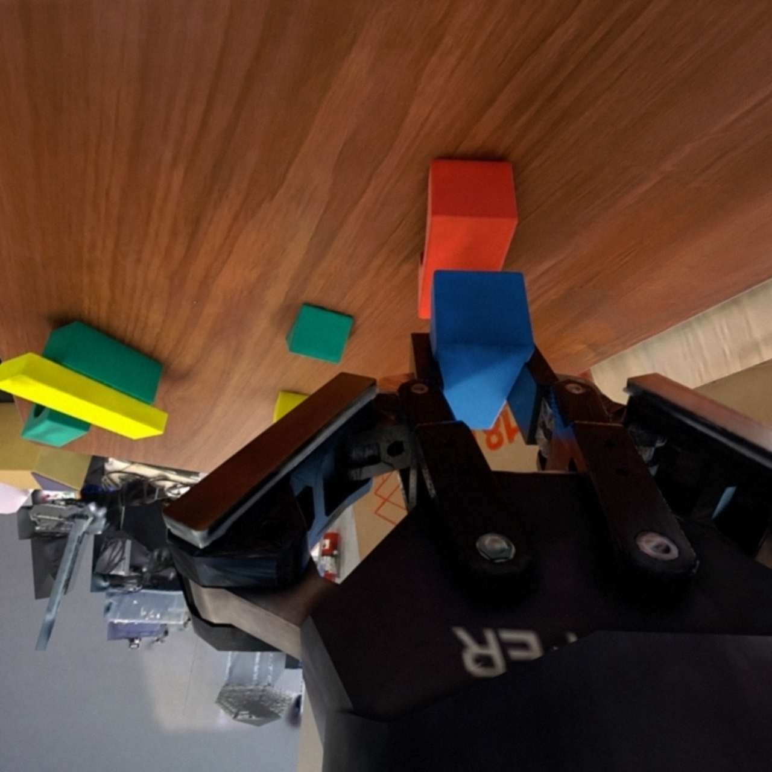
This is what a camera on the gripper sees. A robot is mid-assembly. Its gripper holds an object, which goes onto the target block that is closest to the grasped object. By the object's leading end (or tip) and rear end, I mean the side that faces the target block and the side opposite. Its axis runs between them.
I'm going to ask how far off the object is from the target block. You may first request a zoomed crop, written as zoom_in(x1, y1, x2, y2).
zoom_in(300, 140, 580, 420)
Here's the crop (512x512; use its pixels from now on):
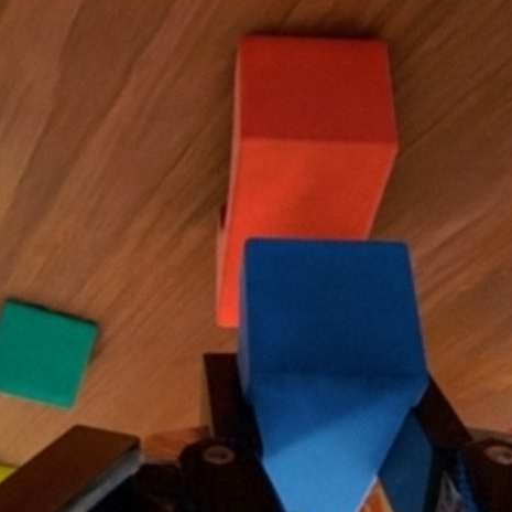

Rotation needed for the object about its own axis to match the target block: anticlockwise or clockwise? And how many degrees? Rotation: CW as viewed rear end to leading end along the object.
0°

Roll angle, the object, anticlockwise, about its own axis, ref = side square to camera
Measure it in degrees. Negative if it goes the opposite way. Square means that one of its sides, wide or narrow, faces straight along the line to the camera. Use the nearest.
-12

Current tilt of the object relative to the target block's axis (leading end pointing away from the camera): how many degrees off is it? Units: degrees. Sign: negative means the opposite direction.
1

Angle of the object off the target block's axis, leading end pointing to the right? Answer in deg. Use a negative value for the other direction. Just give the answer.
-1

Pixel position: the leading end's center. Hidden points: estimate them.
(298, 337)

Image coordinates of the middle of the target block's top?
(295, 250)

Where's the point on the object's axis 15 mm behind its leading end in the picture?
(303, 401)

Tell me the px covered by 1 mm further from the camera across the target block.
3.0

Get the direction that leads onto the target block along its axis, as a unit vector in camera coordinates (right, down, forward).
[0.04, -0.89, 0.45]

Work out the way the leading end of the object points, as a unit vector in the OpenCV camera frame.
[0.01, -0.88, 0.47]

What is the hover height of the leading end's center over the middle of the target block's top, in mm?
22.4 mm

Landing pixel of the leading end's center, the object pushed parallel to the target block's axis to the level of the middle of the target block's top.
(294, 249)
